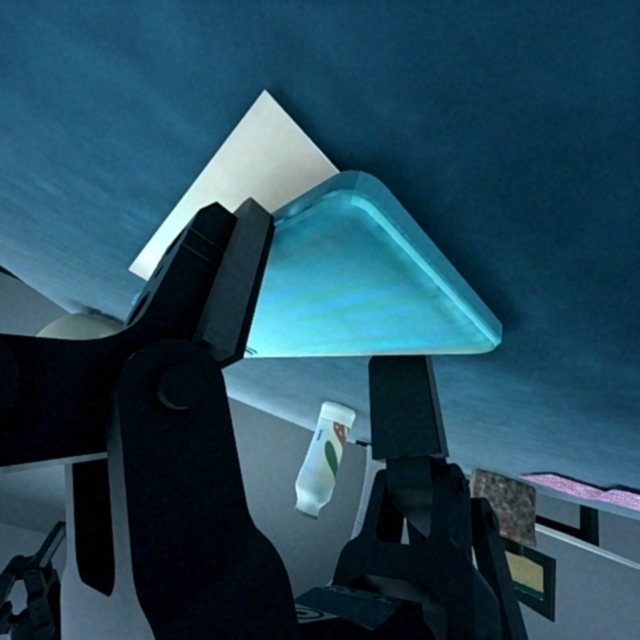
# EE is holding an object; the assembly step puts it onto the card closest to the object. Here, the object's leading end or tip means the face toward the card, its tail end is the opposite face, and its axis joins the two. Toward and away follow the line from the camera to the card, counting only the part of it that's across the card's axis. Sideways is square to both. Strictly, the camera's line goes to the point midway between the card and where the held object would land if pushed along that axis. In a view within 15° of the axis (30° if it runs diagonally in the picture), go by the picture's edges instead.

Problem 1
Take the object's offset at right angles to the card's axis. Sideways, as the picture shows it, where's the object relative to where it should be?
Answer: Too far right
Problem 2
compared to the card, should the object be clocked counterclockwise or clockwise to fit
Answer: counterclockwise
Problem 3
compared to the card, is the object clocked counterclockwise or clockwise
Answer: clockwise
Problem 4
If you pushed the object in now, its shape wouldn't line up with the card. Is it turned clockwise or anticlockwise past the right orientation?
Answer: It's turned clockwise past it.
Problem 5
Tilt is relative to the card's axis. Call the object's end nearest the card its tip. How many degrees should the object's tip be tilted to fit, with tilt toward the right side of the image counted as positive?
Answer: 3.3°
